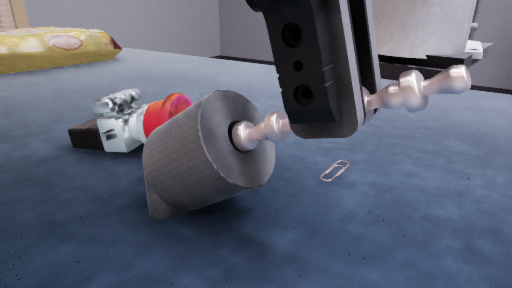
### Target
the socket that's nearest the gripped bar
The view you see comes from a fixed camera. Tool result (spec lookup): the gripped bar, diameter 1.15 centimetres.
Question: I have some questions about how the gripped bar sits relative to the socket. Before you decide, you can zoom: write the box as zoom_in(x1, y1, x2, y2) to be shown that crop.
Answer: zoom_in(210, 70, 340, 200)
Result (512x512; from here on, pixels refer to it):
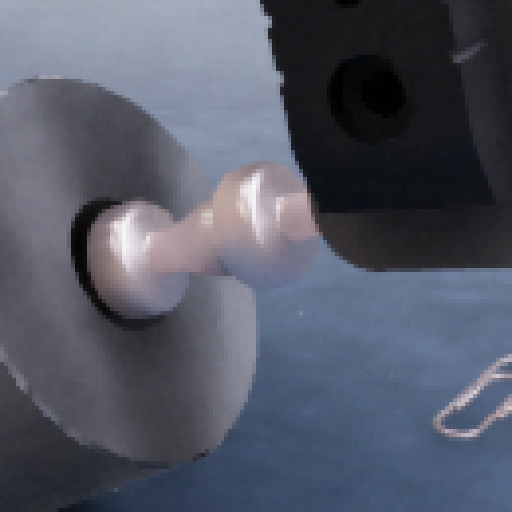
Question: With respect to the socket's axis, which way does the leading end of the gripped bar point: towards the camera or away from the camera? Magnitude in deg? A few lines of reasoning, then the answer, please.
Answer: If it were straight, the gripped bar would be seen about 51° from end-on
It's seen about 48° from end-on
Its tail end leans 51 - 48 = 3° towards the camera, so its leading end points away from the camera
=> 3° away
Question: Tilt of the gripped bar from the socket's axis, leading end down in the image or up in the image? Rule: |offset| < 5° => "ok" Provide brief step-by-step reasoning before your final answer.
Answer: Leading end at (123, 263)
20 mm back along its center line: (283, 221)
If it were straight, that would be at (276, 188)
The difference has a component of 32.7 px down in the image
At about 11.05 px/mm, that's 32.7 / 11.05 = 3.0 mm
Its tail end leans asin(3.0 / 20) = 9° that way, so its leading end points up in the image
=> up
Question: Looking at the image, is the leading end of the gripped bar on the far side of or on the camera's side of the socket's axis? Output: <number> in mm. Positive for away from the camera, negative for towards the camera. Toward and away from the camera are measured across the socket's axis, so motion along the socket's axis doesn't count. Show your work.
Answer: Leading end at (123, 263), socket at (122, 264)
Gap along the axis ≈ 2.3 mm
Pushed straight in, it lands at (107, 271)
Its miss has a component of 16.9 px towards the camera
Scale that way ≈ 6.31 px/mm
Offset = 16.9 / 6.31 = 2.7 mm
=> -2.7
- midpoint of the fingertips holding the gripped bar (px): (494, 127)
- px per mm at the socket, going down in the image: 9.8
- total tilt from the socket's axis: 9°
